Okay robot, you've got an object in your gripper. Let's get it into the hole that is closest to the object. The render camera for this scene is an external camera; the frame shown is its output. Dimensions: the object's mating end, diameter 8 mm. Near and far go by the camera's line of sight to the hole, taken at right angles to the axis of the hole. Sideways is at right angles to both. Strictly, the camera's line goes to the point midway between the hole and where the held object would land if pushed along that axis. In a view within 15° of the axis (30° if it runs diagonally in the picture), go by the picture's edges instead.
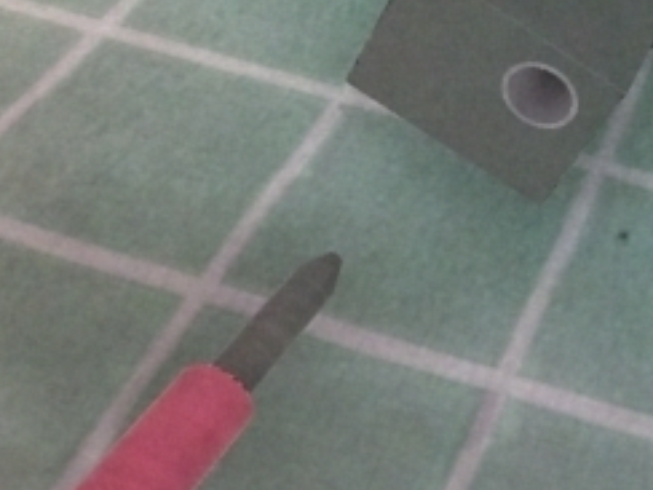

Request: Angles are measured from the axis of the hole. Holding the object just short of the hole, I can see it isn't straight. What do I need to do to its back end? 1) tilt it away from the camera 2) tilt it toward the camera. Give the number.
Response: 1
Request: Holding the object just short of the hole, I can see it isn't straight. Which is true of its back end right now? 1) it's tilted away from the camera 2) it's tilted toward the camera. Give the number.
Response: 2
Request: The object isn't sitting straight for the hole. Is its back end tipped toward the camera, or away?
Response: Toward
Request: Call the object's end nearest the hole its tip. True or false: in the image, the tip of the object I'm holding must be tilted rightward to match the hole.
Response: False
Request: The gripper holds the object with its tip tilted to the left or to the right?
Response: The tip is tilted to the right.
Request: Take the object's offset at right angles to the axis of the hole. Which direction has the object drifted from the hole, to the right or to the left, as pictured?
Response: It has drifted to the left.
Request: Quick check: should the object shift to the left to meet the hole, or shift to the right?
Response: It should shift to the right.
